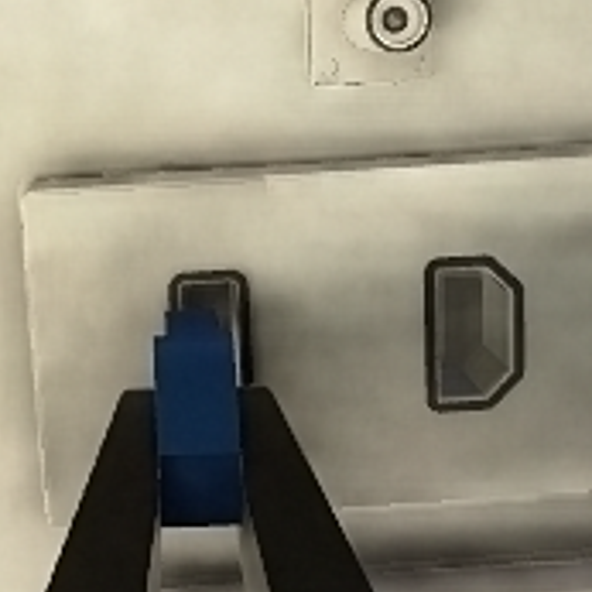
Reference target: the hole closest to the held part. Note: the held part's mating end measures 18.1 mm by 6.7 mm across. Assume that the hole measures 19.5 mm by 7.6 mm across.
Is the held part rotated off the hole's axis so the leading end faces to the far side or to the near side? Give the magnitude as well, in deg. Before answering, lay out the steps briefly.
If it were straight, the held part would be seen about 20° from end-on
It's seen about 31° from end-on
Its back end leans 31 - 20 = 11° to the far side, so its leading end points to the near side
So: 11 degrees to the near side
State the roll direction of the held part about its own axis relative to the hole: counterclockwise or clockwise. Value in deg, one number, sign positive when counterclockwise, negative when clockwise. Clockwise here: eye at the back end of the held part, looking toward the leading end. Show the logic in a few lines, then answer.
Across its leading end, its midline runs from (167, 370) to (216, 368)
Matched to the hole, that would run from (167, 371) to (216, 368)
So it's rolled about 2° clockwise
So: -2
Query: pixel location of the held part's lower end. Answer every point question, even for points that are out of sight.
(191, 369)
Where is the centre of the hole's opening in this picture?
(211, 351)
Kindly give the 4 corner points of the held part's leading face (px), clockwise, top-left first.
(165, 310), (216, 308), (217, 426), (168, 427)
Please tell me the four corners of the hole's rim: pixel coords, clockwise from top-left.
(181, 285), (235, 282), (242, 415), (188, 419)
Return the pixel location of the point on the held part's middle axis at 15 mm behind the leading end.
(196, 434)
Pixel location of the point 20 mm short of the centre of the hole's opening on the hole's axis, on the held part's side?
(222, 406)
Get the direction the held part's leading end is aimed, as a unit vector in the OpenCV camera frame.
[-0.03, -0.32, 0.95]
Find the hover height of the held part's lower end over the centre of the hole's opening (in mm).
5.2
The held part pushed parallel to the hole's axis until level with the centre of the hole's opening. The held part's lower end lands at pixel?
(190, 356)
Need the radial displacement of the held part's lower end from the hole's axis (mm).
3.1
